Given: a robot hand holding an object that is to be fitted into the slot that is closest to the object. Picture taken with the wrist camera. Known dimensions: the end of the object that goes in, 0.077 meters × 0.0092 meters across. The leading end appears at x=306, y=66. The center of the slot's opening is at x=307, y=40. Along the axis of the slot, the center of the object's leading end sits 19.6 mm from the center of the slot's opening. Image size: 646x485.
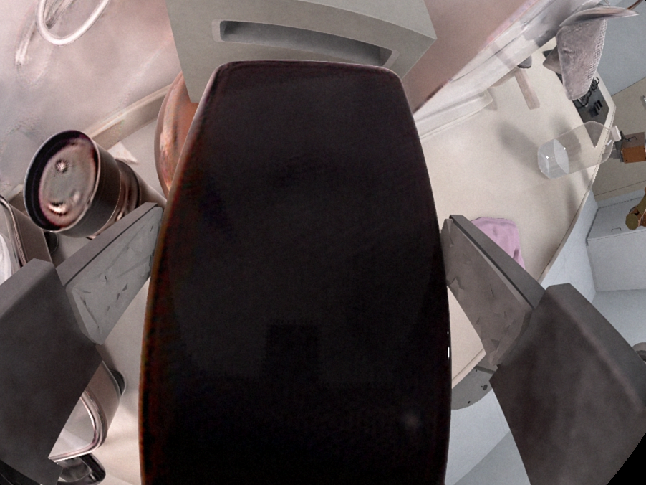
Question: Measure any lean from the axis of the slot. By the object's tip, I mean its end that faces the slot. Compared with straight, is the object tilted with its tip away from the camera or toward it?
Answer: It's tilted with its tip away from the camera.

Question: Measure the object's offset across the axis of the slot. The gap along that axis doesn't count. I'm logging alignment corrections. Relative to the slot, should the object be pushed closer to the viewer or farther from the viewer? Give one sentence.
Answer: It should be pushed farther from the viewer.

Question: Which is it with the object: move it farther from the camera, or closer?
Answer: Move it farther from the camera, 3 mm.

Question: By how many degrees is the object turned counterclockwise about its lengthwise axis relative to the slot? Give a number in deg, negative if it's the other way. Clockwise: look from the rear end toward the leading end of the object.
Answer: 11

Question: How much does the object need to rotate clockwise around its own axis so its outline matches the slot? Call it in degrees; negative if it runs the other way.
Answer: 11
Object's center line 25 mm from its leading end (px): x=304, y=104
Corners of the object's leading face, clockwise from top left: x=225, y=60, x=388, y=65, x=383, y=81, x=228, y=75
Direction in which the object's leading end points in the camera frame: [0.03, -0.90, 0.43]
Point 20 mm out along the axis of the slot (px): x=306, y=71
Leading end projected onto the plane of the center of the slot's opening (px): x=308, y=36
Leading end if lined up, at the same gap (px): x=306, y=70
